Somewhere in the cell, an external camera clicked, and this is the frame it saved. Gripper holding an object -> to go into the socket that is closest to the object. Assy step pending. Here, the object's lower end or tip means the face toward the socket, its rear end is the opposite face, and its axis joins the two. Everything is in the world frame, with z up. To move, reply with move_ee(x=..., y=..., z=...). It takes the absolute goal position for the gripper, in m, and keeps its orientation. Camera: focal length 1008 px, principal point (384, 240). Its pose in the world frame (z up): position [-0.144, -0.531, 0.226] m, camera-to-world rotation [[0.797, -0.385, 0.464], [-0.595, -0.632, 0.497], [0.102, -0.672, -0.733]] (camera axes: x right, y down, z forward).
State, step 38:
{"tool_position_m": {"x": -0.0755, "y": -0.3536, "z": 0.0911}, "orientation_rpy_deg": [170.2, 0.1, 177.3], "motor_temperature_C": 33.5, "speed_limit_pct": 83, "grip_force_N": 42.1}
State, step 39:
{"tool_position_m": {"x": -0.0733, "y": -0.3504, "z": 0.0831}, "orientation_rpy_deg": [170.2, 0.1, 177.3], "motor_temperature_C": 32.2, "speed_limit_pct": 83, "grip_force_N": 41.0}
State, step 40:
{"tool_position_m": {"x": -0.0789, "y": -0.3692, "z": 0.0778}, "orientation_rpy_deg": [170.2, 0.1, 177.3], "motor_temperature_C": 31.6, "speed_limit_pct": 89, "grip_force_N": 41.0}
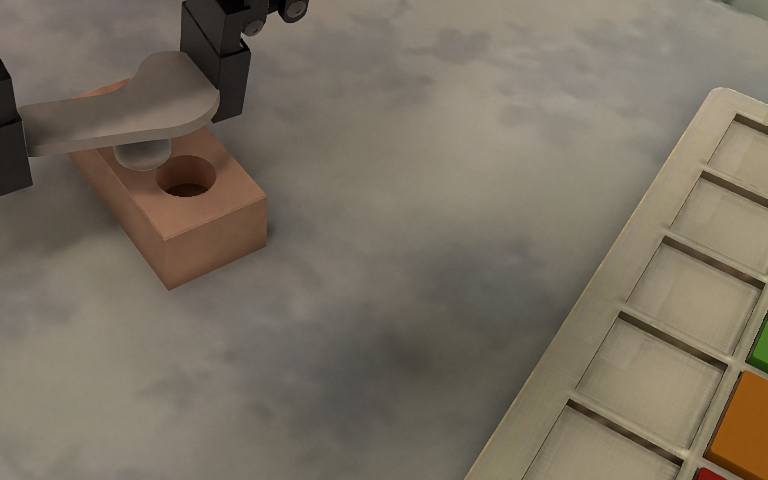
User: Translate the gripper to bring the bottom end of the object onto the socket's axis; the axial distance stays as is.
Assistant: move_ee(x=-0.0694, y=-0.3704, z=0.0778)
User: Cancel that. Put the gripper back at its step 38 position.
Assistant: move_ee(x=-0.0755, y=-0.3536, z=0.0911)
